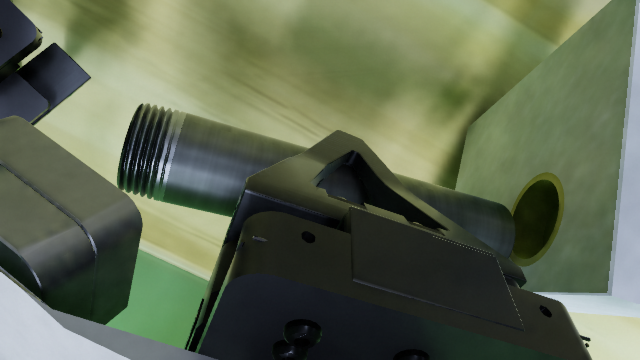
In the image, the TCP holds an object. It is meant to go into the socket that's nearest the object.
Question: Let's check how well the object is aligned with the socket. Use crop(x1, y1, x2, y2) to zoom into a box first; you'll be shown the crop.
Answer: crop(440, 140, 630, 330)
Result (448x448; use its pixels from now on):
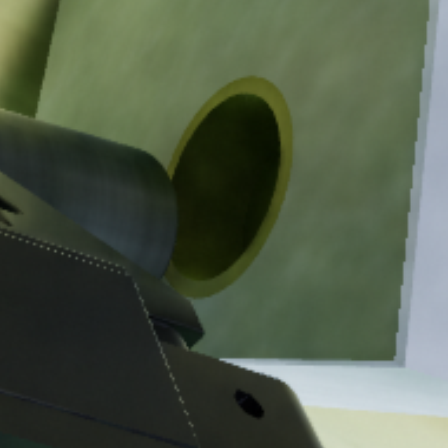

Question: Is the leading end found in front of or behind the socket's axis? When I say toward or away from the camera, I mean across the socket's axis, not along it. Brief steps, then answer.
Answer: Leading end at (114, 230), socket at (217, 186)
Gap along the axis ≈ 6.3 mm
Pushed straight in, it lands at (147, 240)
Its miss has a component of 50.9 px away from the viewer
Scale that way ≈ 2.75 px/mm
Offset = 50.9 / 2.75 = 18.5 mm
=> Behind

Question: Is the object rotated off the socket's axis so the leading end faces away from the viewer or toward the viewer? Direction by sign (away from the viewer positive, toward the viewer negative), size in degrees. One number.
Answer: +17

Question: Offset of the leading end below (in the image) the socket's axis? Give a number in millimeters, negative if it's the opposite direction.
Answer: +12.8

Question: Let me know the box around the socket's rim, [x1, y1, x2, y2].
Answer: [164, 93, 280, 280]

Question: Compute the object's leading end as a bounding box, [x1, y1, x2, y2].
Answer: [58, 147, 180, 315]

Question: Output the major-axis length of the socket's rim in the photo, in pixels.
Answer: 196

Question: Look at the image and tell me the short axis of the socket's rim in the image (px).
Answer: 101

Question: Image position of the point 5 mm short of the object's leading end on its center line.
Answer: (93, 224)

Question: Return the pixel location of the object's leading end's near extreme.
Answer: (176, 251)

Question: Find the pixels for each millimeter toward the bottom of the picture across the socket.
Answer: 5.9

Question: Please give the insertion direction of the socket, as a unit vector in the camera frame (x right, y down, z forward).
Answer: [0.96, 0.29, 0.00]

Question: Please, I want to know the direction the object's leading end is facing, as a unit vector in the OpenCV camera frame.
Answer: [0.92, 0.25, 0.29]

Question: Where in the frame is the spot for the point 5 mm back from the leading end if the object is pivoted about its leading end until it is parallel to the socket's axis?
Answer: (89, 222)

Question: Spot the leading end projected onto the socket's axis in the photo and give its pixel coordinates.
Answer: (181, 175)
